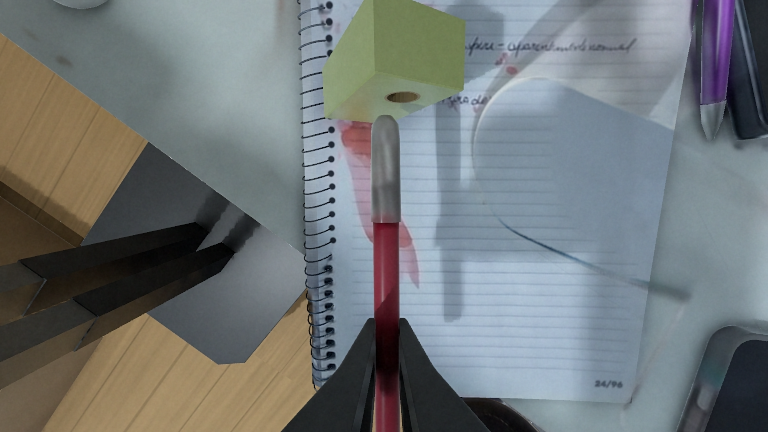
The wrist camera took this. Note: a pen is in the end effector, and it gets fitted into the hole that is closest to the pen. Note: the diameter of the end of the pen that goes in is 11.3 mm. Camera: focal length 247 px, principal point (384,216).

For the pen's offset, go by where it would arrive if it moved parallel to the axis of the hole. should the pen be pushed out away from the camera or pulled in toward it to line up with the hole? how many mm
pushed out away from the camera, 3.9 mm
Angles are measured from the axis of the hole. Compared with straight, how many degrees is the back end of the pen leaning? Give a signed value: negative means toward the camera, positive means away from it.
-4.8°
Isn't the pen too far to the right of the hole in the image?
No
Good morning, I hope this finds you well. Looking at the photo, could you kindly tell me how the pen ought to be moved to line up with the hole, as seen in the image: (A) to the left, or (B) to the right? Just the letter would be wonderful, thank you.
B
